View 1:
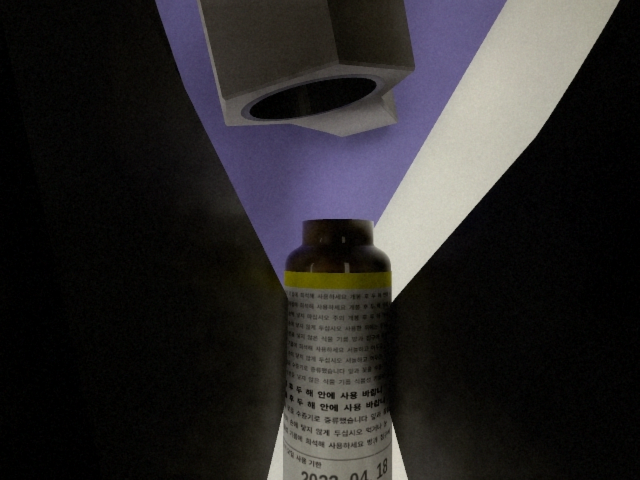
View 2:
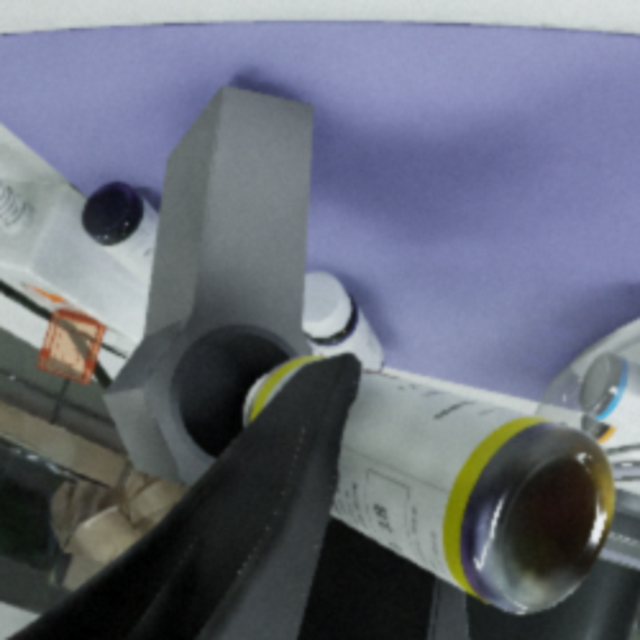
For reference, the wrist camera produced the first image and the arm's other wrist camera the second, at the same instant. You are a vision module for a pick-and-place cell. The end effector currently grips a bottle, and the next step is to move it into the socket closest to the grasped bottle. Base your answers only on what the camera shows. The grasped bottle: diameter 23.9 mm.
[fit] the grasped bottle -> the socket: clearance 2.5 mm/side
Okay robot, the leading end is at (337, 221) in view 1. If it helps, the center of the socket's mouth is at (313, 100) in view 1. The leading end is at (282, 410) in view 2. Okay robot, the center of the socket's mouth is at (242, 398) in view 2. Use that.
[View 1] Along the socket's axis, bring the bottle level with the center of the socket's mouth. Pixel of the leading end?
(312, 97)
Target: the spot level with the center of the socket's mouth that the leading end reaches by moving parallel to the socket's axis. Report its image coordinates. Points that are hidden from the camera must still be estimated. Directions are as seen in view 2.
(238, 412)
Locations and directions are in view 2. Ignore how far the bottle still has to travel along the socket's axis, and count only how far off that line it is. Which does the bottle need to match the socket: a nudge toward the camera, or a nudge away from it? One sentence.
It needs a nudge away from the camera.
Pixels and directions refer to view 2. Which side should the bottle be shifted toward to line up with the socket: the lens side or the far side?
the far side
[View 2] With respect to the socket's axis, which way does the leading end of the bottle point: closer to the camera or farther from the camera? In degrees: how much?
closer, 7°
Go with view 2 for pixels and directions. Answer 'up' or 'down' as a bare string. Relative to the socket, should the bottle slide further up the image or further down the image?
up
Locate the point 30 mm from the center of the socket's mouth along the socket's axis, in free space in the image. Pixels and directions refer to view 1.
(339, 230)
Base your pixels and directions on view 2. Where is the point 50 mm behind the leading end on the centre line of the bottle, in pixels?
(452, 483)
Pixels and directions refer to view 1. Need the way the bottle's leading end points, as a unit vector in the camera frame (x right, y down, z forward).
[0.00, -1.00, 0.03]
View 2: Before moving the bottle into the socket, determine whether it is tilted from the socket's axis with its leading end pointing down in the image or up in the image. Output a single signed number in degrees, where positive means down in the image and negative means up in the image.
-13
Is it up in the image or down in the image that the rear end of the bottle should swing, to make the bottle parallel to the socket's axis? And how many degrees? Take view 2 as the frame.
up, 13°
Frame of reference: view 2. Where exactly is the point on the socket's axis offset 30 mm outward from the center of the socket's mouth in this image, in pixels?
(292, 394)
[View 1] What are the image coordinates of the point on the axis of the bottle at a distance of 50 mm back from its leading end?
(337, 447)
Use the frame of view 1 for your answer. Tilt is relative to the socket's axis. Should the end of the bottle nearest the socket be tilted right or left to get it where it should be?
left
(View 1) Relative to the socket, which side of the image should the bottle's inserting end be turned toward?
Left
